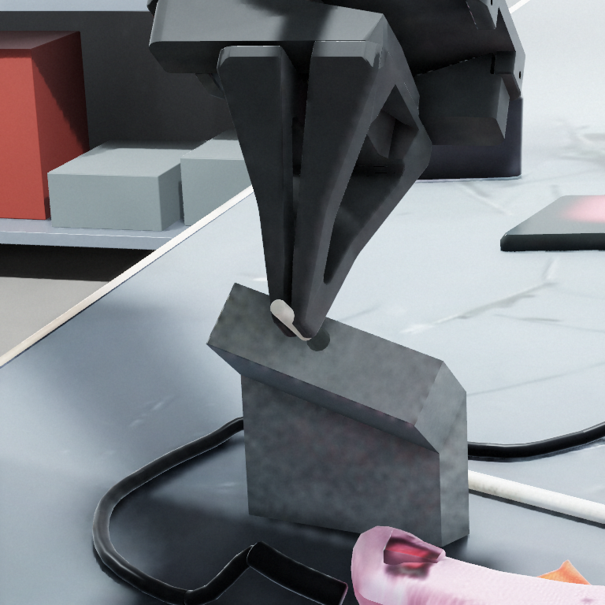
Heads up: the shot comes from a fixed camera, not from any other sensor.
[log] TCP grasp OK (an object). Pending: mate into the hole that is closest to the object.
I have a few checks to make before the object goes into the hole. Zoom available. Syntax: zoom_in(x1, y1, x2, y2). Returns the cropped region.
zoom_in(250, 270, 350, 370)
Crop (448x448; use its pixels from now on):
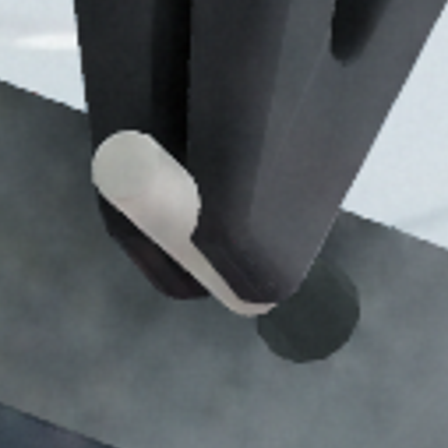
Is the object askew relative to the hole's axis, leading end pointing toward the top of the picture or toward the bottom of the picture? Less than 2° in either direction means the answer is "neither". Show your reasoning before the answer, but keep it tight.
Leading end at x=255, y=284
20 mm back along its center line: x=163, y=199
If it were straight, that would be at x=168, y=191
The difference has a component of 7.5 px toward the bottom of the picture
At about 15.21 px/mm, that's 7.5 / 15.21 = 0.5 mm
Its rear end leans asin(0.5 / 20) = 1° that way, so its leading end points toward the top of the picture
Answer: neither
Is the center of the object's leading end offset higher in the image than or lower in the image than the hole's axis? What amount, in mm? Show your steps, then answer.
Leading end at x=255, y=284, hole at x=307, y=310
Gap along the axis ≈ 11.3 mm
Pushed straight in, it lands at x=301, y=333
Its miss has a component of 22.5 px toward the bottom of the picture
Scale that way ≈ 14.49 px/mm
Offset = 22.5 / 14.49 = 1.6 mm
Answer: Lower, 1.6 mm
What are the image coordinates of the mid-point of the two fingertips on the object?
x=195, y=274
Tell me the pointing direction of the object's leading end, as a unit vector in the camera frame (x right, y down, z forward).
[0.29, 0.28, 0.92]
